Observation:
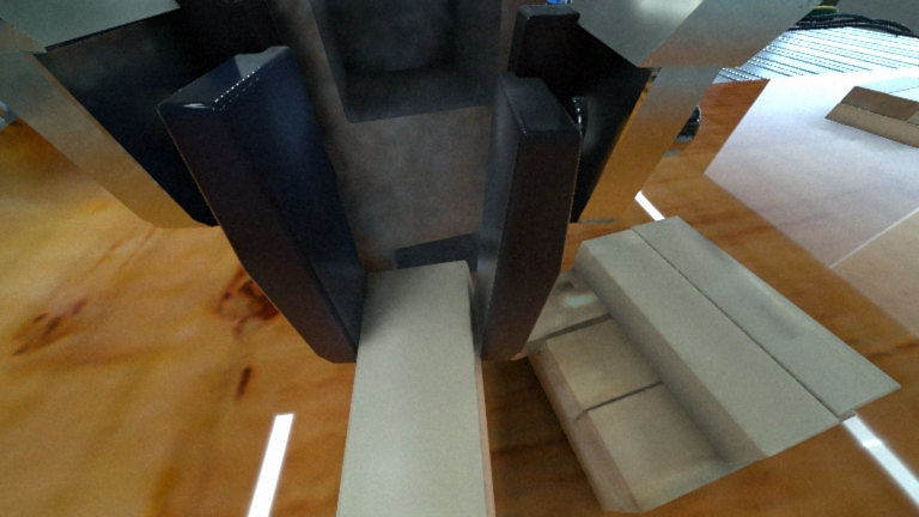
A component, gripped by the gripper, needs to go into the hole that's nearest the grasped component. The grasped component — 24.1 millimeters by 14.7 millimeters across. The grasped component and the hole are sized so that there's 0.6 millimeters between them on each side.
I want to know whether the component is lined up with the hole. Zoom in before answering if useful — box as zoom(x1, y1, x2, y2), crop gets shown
zoom(330, 97, 750, 517)
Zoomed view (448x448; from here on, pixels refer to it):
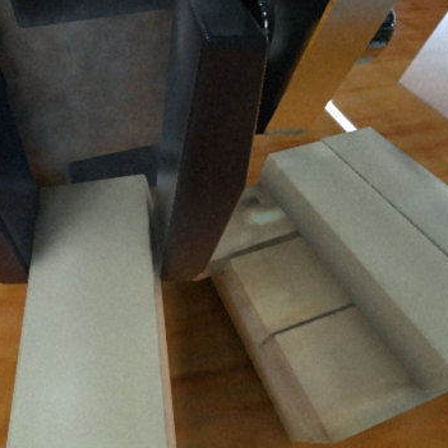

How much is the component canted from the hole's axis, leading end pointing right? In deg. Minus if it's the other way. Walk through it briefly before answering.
Leading end at (100, 195)
30 mm back along its center line: (98, 336)
If it were straight, that would be at (132, 324)
The difference has a component of 38.4 px left
At about 5.59 px/mm, that's 38.4 / 5.59 = 6.9 mm
Its rear end leans asin(6.9 / 30) = 13° that way, so its leading end points right
=> 13

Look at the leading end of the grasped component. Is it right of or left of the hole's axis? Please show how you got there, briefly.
Leading end at (100, 195), hole at (118, 174)
Gap along the axis ≈ 4.3 mm
Pushed straight in, it lands at (97, 182)
Its miss has a component of 22.6 px left
Scale that way ≈ 3.99 px/mm
Offset = 22.6 / 3.99 = 5.7 mm
=> left

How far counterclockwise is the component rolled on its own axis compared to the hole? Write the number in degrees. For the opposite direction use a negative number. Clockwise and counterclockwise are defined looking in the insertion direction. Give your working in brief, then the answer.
Across its leading end, its midline runs from (52, 201) to (149, 188)
Matched to the hole, that would run from (50, 197) to (149, 192)
So it's rolled about 10° counterclockwise
=> 10

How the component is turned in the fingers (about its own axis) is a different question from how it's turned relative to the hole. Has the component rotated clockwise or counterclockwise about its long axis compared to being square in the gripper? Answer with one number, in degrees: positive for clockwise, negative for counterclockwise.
-10

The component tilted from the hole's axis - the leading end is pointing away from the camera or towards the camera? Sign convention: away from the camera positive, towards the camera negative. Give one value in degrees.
-9

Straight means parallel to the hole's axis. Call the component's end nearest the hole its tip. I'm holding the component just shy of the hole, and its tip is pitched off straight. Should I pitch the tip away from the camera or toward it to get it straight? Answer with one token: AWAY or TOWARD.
AWAY

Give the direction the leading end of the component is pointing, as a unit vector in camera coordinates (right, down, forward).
[-0.06, -0.84, 0.53]

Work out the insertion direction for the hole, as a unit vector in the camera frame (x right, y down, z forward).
[-0.27, -0.71, 0.65]
